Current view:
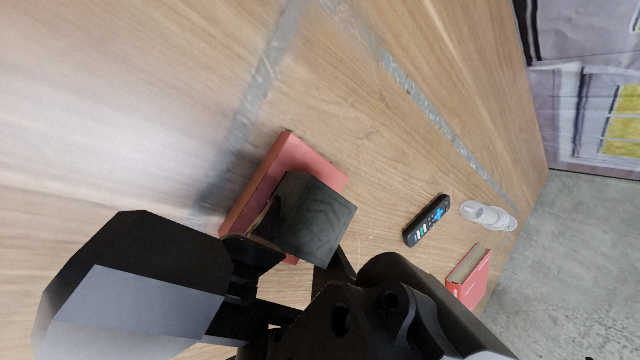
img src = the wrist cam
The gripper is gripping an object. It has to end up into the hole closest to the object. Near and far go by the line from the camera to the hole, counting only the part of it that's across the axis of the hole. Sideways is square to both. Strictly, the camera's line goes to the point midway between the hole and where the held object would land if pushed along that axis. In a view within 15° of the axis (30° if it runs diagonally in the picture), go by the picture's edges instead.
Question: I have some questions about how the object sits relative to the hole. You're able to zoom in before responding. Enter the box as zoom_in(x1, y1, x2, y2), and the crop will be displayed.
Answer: zoom_in(220, 130, 370, 280)
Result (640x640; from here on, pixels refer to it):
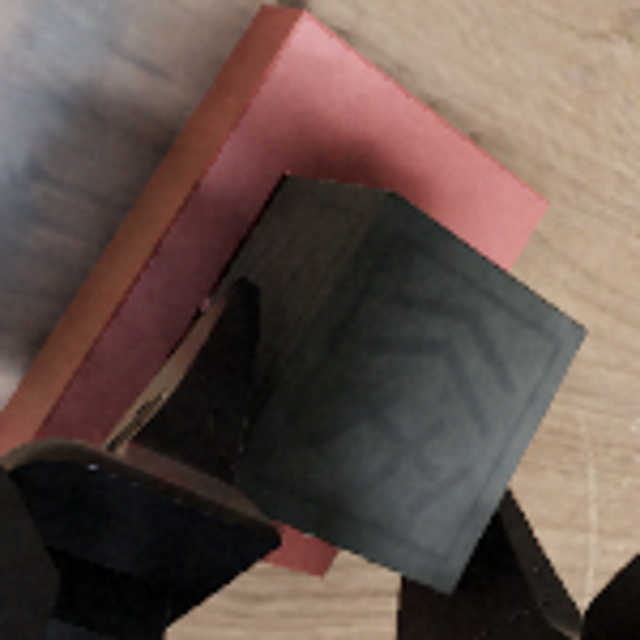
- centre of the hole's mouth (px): [310, 336]
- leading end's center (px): [315, 336]
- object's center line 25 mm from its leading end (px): [360, 363]
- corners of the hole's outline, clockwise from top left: [284, 170], [455, 277], [332, 479], [136, 406]
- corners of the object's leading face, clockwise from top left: [288, 173], [455, 285], [340, 488], [148, 397]
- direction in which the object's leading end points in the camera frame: [-0.48, -0.09, 0.87]
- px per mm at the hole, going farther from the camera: 3.5
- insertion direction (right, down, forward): [-0.51, -0.25, 0.82]
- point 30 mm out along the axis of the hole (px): [366, 390]
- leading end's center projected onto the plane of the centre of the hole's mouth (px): [302, 324]
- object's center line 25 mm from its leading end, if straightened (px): [364, 382]
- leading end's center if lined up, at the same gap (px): [323, 348]

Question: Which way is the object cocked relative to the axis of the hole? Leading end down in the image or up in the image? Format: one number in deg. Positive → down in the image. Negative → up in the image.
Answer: 5

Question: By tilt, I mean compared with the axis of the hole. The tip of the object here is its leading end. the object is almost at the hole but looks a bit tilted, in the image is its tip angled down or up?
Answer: its tip is angled down.

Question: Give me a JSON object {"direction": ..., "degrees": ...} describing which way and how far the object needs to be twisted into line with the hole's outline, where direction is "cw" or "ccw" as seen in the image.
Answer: {"direction": "ccw", "degrees": 2}

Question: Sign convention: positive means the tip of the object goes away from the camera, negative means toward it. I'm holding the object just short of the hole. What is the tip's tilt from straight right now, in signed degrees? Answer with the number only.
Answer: 9

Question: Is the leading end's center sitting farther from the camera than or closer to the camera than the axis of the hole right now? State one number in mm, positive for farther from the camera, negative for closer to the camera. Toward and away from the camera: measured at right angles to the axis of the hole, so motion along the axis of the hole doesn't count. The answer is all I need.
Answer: -3.9

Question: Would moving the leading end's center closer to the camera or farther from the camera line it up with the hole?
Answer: farther
